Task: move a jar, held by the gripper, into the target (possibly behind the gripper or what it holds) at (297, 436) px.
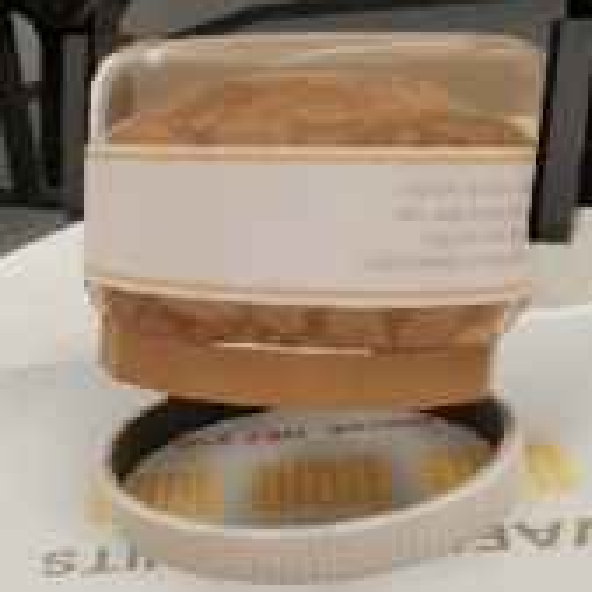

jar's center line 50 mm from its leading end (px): [309, 117]
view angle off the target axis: 65 deg
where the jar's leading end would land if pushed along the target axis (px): [295, 434]
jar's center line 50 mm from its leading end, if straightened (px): [261, 127]
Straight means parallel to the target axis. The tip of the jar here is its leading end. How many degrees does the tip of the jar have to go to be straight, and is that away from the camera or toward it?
12°, away from the camera
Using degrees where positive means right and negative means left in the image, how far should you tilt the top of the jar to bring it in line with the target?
-10°
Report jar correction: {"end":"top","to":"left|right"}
{"end":"top","to":"left"}
